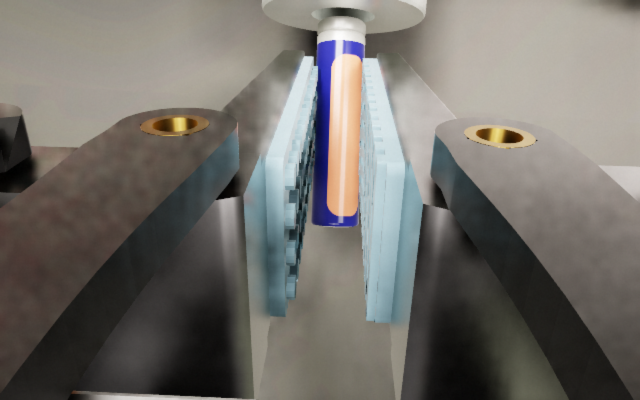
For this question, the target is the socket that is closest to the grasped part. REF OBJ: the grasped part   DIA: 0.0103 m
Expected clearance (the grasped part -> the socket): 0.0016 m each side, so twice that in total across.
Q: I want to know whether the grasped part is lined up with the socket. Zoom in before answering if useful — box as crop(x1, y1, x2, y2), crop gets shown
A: crop(240, 0, 470, 230)
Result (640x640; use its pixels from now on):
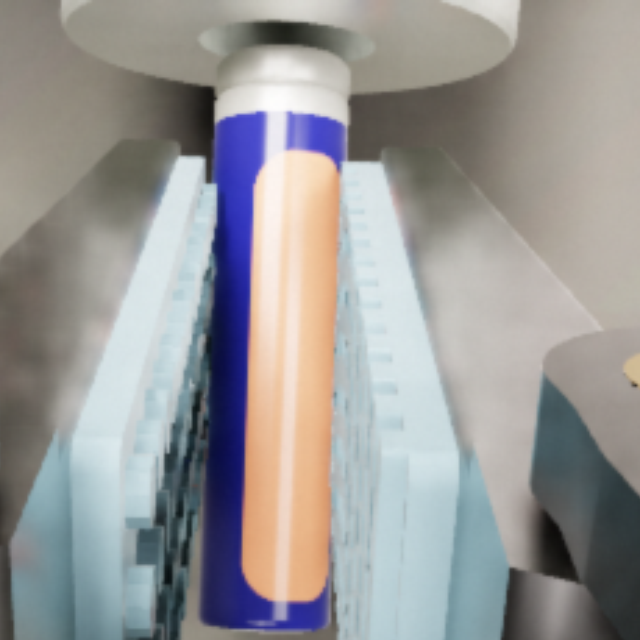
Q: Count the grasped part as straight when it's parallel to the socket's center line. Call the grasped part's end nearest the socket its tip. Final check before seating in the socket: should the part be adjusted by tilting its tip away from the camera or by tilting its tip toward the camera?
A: It should be adjusted by tilting its tip 3.9° toward the camera.
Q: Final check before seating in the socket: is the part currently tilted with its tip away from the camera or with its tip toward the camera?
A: It is tilted with its tip 3.9° away from the camera.
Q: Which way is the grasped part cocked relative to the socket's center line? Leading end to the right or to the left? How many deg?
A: left, 1.2 degrees
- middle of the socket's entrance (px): [286, 44]
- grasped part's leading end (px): [283, 51]
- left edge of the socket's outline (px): [198, 40]
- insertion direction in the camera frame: [0.05, -0.99, -0.10]
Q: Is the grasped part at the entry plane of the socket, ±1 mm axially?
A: yes
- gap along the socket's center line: 0.000 m
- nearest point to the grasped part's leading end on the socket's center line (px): [286, 51]
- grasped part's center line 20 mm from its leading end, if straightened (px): [268, 313]
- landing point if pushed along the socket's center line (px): [284, 44]
